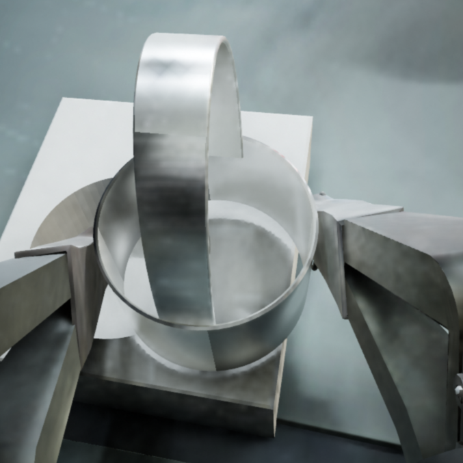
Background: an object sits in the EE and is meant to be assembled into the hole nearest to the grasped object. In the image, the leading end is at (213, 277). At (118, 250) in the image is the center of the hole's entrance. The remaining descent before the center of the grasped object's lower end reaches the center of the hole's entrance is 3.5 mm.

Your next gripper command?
Swing the object's upper end 4° away from the camera, pivoting on its leading end. Shift the object 23 mm left and 20 mm away from the camera. Then slide it straight in.
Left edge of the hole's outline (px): (27, 279)
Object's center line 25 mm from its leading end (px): (206, 234)
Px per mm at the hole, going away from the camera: 2.9
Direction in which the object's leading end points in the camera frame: [0.09, 0.51, 0.85]
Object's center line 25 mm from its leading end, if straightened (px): (203, 228)
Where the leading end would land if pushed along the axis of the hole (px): (214, 283)
